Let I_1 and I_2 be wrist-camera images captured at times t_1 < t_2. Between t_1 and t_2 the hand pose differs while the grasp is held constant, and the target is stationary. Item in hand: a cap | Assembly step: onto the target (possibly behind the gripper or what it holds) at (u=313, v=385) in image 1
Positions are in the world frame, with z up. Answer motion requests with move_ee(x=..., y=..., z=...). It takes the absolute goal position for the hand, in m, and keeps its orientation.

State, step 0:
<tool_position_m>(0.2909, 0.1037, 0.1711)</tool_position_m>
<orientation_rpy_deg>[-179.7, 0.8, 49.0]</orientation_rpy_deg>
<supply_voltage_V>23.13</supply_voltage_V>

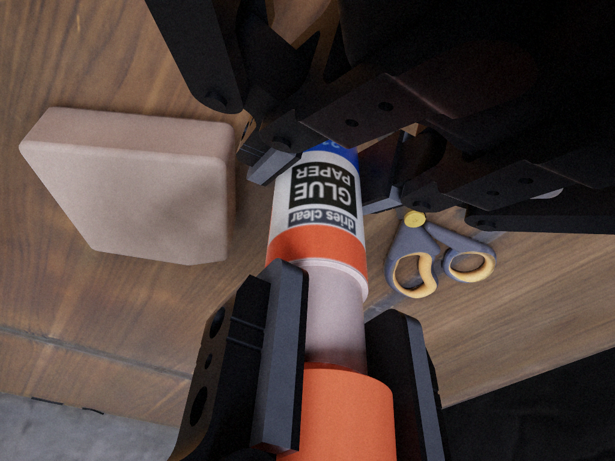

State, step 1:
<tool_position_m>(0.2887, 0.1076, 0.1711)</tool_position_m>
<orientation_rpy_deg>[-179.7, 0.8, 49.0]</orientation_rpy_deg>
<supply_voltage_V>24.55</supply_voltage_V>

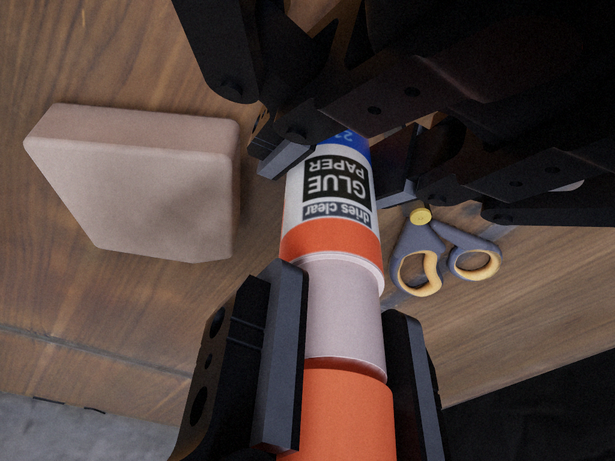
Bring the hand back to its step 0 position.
move_ee(x=0.2909, y=0.1037, z=0.1711)
